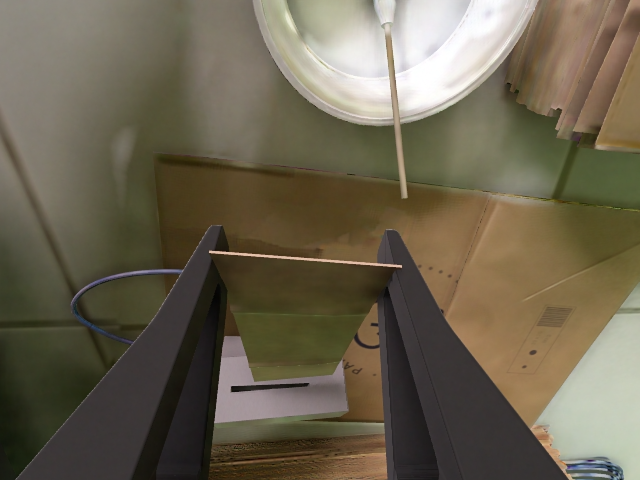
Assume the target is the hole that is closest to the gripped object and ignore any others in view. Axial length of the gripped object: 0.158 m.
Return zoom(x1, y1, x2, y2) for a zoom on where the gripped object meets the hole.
zoom(210, 270, 400, 460)
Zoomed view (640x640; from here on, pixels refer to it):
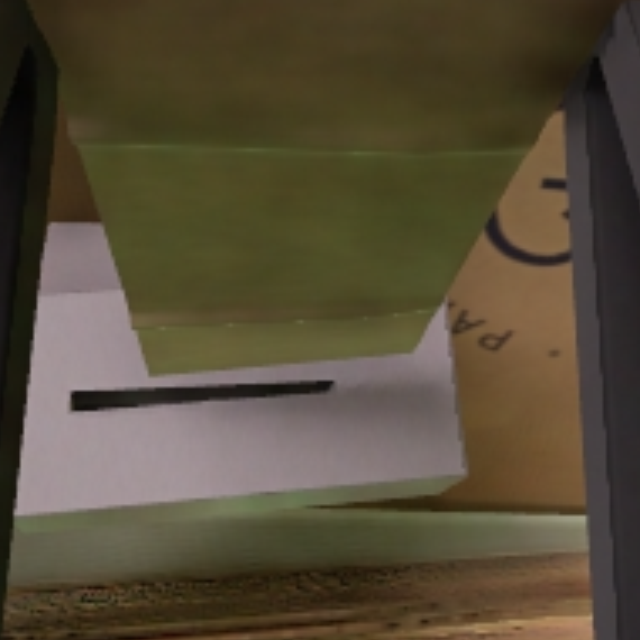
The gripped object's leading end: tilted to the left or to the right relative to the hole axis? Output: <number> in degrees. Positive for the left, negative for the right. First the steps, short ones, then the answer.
Leading end at (282, 363)
50 mm back along its center line: (289, 297)
If it were straight, that would be at (313, 293)
The difference has a component of 23.4 px to the left
At about 7.2 px/mm, that's 23.4 / 7.2 = 3.2 mm
Its rear end leans asin(3.2 / 50) = 4° that way, so its leading end points to the right
So: -4
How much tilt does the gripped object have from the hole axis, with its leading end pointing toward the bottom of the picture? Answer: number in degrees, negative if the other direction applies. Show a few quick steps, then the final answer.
Leading end at (282, 363)
50 mm back along its center line: (289, 297)
If it were straight, that would be at (313, 293)
The difference has a component of 4.8 px toward the bottom of the picture
At about 7.32 px/mm, that's 4.8 / 7.32 = 0.7 mm
Its rear end leans asin(0.7 / 50) = 1° that way, so its leading end points toward the top of the picture
So: -1
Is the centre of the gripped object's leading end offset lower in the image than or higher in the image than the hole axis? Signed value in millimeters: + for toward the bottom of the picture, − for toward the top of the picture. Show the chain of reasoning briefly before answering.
Leading end at (282, 363), hole at (204, 391)
Gap along the axis ≈ 17.2 mm
Pushed straight in, it lands at (274, 381)
Its miss has a component of 11.8 px toward the top of the picture
Scale that way ≈ 5.82 px/mm
Offset = 11.8 / 5.82 = 2.0 mm
So: -2.0
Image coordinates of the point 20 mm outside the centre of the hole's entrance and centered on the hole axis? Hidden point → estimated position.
(208, 370)
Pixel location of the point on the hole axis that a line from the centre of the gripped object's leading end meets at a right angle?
(207, 373)
